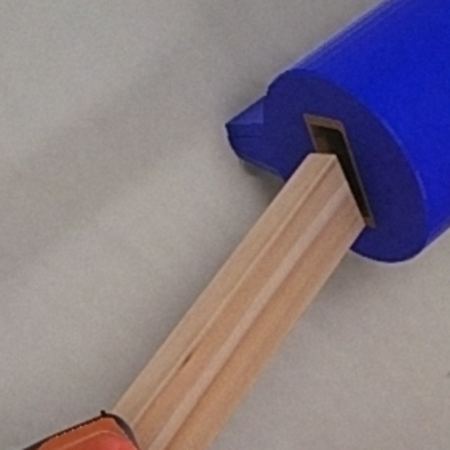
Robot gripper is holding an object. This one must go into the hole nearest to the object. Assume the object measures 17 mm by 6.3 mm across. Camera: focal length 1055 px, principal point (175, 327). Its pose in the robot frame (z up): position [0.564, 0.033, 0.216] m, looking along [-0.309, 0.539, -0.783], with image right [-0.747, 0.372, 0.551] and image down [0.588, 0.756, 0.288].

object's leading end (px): (338, 189)
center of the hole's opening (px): (340, 171)
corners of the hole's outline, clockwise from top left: (309, 123), (341, 130), (370, 218), (339, 209)
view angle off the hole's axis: 60°
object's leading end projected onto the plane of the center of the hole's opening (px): (352, 177)
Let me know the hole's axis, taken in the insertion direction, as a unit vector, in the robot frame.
[-1.00, 0.00, 0.00]
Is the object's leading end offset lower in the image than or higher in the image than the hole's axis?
lower
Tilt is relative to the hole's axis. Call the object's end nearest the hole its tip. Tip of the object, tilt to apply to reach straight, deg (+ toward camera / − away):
8°
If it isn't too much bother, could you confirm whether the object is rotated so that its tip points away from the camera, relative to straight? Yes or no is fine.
Yes
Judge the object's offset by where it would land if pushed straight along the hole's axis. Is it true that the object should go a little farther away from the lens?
Yes
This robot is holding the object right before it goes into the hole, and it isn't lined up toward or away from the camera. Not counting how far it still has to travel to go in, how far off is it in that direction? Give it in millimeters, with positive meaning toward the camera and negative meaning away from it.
+2.2 mm
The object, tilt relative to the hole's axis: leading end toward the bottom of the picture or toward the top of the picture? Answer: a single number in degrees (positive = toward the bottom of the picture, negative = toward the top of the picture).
-13
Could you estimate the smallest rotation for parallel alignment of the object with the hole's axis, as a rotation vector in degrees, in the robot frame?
[0, 14, -6]
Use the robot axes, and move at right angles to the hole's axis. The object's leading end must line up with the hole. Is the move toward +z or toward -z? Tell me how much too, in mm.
-z, 3.2 mm
